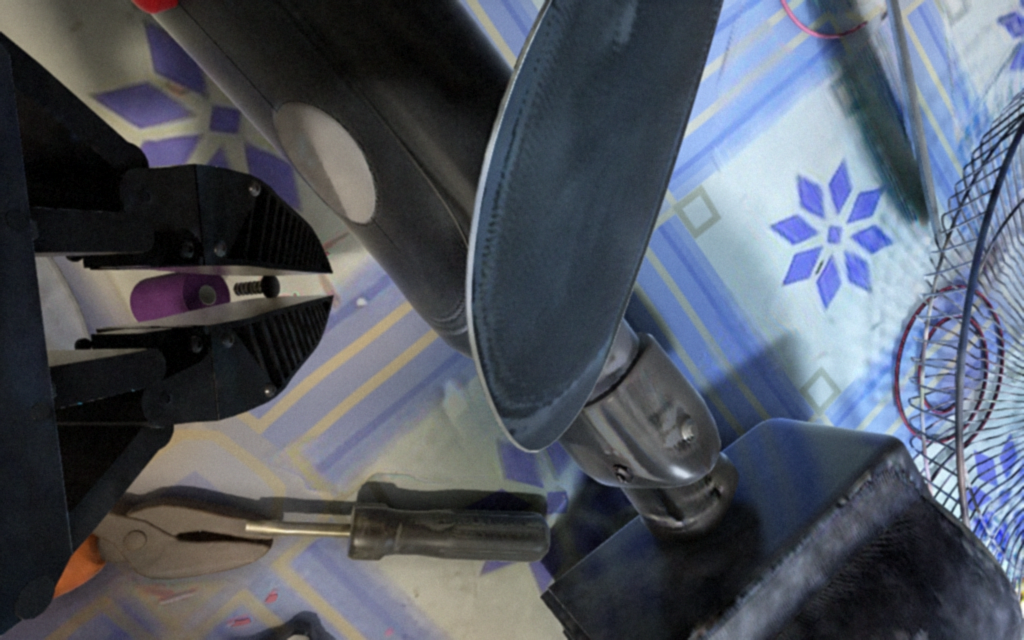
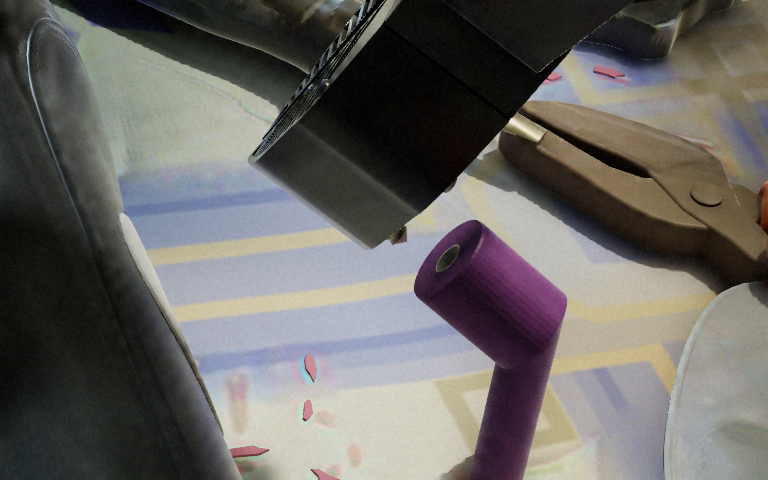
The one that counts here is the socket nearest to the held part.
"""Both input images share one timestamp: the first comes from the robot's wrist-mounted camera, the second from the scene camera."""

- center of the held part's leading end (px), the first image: (233, 289)
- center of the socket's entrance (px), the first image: (207, 295)
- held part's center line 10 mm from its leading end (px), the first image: (259, 287)
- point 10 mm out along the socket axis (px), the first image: (230, 291)
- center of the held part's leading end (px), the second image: (407, 241)
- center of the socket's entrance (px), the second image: (447, 258)
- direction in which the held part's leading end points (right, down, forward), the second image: [0.78, 0.59, 0.22]
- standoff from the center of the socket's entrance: 8 mm
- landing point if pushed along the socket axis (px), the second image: (437, 266)
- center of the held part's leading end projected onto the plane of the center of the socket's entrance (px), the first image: (214, 293)
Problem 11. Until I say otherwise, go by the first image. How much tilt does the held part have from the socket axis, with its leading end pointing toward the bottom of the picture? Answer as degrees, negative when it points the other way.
-4
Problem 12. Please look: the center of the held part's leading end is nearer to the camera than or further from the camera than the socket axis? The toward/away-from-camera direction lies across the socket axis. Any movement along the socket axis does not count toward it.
further
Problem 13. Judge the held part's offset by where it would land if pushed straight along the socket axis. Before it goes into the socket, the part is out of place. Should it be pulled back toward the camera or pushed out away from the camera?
Pulled back
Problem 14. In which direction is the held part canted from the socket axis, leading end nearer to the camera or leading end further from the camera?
nearer
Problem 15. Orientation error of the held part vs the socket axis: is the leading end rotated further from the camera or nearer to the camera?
nearer
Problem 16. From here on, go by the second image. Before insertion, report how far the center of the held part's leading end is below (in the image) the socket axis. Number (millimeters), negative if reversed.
3
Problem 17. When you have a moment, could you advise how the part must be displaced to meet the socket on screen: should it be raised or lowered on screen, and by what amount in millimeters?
Raised, 3 mm
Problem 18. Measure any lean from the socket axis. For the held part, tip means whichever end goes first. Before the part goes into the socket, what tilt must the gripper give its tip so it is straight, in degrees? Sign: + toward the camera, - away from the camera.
-7°
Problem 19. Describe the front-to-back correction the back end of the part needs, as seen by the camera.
Leaning toward the camera
